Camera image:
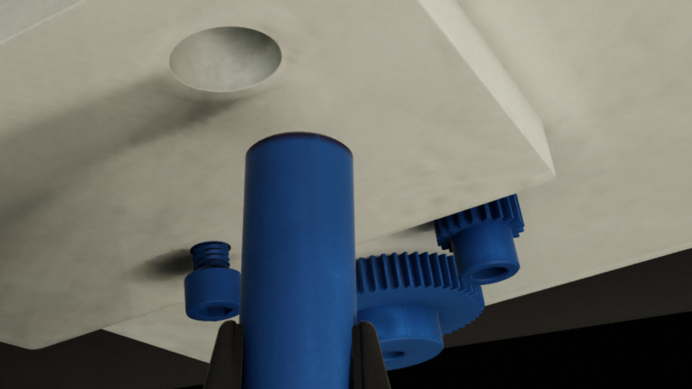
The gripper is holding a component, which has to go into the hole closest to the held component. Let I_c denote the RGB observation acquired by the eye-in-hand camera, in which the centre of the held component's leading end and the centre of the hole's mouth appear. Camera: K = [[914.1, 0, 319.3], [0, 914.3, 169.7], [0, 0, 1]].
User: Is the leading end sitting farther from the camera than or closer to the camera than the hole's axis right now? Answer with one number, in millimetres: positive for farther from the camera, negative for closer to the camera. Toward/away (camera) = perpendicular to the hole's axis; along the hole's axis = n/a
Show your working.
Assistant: Leading end at (299, 156), hole at (225, 61)
Gap along the axis ≈ 17.9 mm
Pushed straight in, it lands at (286, 56)
Its miss has a component of 1.2 px farther from the camera
Scale that way ≈ 3.69 px/mm
Offset = 1.2 / 3.69 = 0.3 mm
Final answer: 0.3
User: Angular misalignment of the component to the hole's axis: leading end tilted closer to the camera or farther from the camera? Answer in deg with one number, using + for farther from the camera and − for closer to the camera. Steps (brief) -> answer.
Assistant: If it were straight, the component would be seen about 62° from end-on
It's seen about 62° from end-on
Its tail end leans 62 - 62 = 0°
Final answer: 0
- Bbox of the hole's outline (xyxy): [169, 27, 280, 91]
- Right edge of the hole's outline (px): (281, 55)
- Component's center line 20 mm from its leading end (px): (298, 285)
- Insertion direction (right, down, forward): [-0.12, -0.88, 0.46]
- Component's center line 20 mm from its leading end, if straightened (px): (316, 283)
